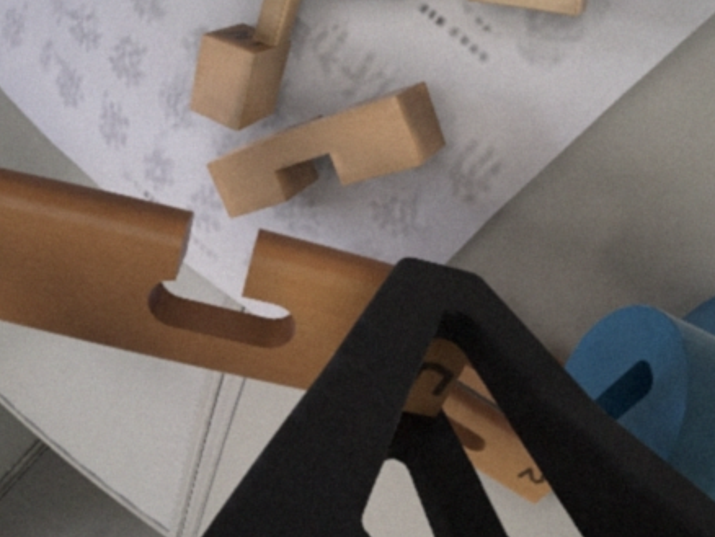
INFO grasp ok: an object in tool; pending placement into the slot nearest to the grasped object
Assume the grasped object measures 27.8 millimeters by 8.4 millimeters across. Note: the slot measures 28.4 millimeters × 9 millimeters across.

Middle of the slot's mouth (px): (609, 406)
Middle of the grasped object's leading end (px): (458, 356)
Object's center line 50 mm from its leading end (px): (185, 291)
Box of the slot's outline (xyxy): [570, 359, 653, 448]
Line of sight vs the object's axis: 68°
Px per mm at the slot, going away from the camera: 2.7
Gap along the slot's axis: 40.2 mm
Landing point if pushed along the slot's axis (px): (622, 409)

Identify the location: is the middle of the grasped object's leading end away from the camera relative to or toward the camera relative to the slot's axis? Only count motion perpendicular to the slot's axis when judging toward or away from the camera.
Toward

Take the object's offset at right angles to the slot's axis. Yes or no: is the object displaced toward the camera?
Yes

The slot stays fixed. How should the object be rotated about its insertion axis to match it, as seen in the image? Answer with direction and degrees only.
clockwise 11 degrees

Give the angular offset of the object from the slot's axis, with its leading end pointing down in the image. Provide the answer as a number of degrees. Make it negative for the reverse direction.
-4

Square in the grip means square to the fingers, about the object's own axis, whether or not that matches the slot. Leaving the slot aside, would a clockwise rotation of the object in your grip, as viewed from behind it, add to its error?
No

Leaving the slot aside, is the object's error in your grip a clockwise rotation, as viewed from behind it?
No
